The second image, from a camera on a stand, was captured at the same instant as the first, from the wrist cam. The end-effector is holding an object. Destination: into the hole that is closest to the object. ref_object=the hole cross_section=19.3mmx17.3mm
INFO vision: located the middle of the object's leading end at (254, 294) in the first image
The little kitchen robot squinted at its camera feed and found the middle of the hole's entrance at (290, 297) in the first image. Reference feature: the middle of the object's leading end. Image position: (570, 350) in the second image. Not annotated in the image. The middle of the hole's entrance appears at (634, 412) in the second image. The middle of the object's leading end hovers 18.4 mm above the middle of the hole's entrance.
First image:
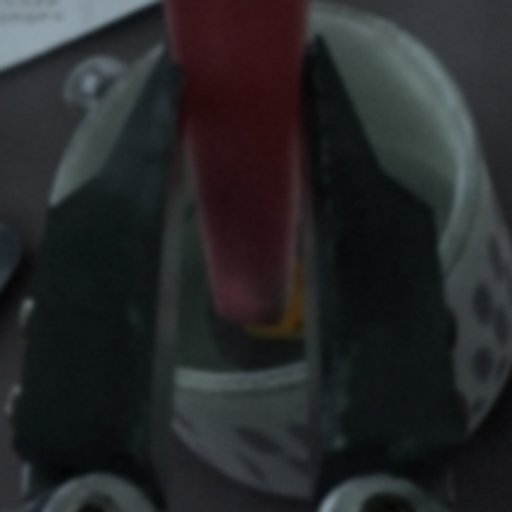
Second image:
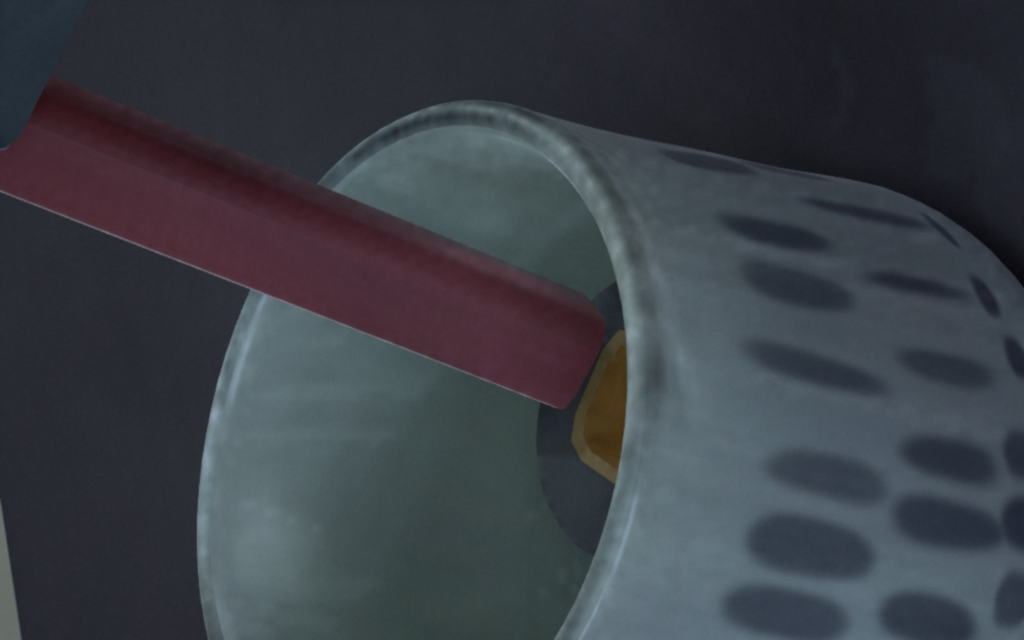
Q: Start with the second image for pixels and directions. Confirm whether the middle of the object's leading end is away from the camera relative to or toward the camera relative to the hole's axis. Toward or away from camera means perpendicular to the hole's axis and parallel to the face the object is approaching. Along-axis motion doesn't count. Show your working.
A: The second image: leading end at (570, 350), hole at (634, 412)
The first image: leading end at (254, 294), hole at (290, 297)
Let g be the gap along the axis, d the offset away from the second image's camera, and s the offset downward in the second image
s ≈ -6.1 mm
In the second image it looks 10.8 mm out along the axis: 0.75 g + 0.67 d + 0.01 s = 10.8
In the first image it looks -6.4 mm across the axis (right is positive): 0.92 d + 0.39 s = -6.4
Solving: g = 18.4 mm, d = -4.4 mm
So: toward
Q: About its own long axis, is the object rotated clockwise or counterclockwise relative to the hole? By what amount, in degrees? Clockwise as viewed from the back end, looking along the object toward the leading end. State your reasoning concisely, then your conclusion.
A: Across its leading end, its midline runs from (547, 394) to (594, 306)
Matched to the hole, that would run from (548, 396) to (592, 304)
So it's rolled about 7° clockwise
So: 7° clockwise
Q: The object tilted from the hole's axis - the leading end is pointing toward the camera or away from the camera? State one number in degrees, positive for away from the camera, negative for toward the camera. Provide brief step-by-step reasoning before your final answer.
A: Leading end at (570, 350)
50 mm back along its center line: (252, 223)
If it were straight, that would be at (284, 272)
The difference has a component of 56.0 px away from the camera
At about 4.25 px/mm, that's 56.0 / 4.25 = 13.2 mm
Its back end leans asin(13.2 / 50) = 15° that way, so its leading end points toward the camera
So: -15
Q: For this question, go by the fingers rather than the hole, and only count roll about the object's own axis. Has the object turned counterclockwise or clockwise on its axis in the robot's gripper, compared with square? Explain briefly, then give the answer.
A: Across its leading end, its midline runs from (547, 394) to (594, 306)
Square in the fingers, that would run from (550, 397) to (591, 303)
So it's rolled about 12° clockwise
So: clockwise
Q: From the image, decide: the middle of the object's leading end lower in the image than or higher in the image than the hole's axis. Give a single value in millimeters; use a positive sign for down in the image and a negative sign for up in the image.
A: -6.1
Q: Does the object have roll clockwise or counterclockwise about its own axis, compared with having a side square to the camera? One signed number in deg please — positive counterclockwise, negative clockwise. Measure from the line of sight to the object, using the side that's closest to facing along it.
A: -15
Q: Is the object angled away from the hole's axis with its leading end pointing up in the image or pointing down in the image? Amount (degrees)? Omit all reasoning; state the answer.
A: 6° down
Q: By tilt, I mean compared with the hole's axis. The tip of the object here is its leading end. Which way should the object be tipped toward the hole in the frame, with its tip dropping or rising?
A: rising
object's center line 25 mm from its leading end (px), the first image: (251, 250)
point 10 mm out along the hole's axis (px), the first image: (279, 280)
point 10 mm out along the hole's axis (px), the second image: (584, 399)
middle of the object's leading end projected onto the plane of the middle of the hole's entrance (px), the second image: (664, 376)
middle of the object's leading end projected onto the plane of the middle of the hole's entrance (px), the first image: (276, 323)
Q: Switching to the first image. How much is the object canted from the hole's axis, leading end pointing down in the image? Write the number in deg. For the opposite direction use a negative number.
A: -4
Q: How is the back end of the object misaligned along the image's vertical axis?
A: Tilted down
